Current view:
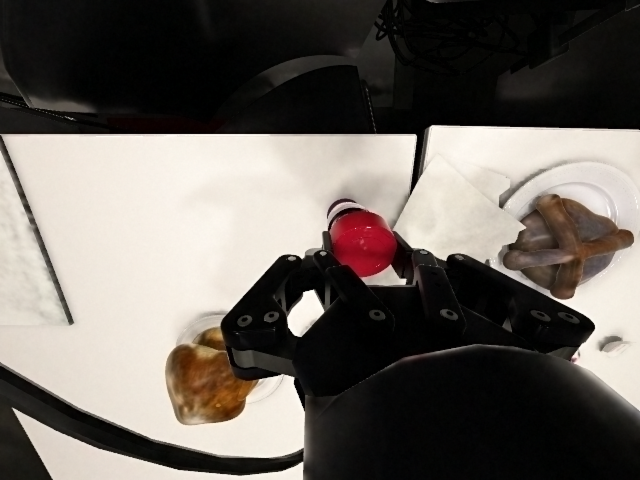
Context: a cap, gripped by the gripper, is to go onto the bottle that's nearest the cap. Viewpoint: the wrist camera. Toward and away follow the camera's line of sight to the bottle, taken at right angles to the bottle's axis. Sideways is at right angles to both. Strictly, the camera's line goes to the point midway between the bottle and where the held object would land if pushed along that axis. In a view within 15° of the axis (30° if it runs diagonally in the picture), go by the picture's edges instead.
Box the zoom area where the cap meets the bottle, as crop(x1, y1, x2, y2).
crop(310, 180, 410, 280)
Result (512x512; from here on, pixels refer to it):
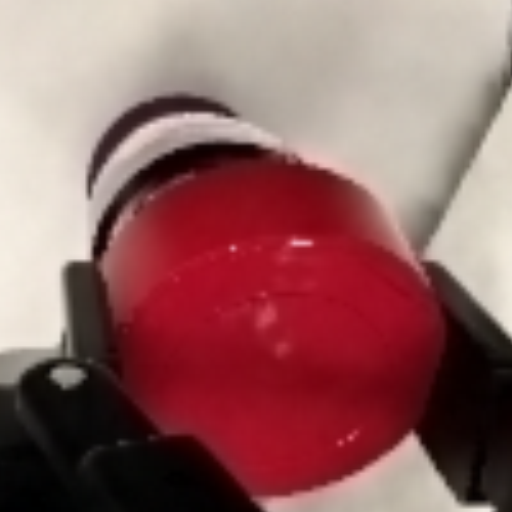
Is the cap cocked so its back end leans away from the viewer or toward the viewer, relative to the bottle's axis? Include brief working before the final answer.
Leading end at (248, 297)
20 mm back along its center line: (273, 381)
If it were straight, that would be at (269, 336)
The difference has a component of 46.2 px away from the viewer
At about 6.7 px/mm, that's 46.2 / 6.7 = 6.9 mm
Its back end leans asin(6.9 / 20) = 20° that way, so its leading end points toward the viewer
Answer: away
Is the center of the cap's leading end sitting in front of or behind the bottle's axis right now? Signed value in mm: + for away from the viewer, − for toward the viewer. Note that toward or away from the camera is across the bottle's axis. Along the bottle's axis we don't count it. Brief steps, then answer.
Leading end at (248, 297), bottle at (226, 285)
Gap along the axis ≈ 17.9 mm
Pushed straight on, it lands at (233, 270)
Its miss has a component of 10.7 px toward the viewer
Scale that way ≈ 5.54 px/mm
Offset = 10.7 / 5.54 = 1.9 mm
Answer: -1.9
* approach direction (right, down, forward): [0.03, -0.27, 0.96]
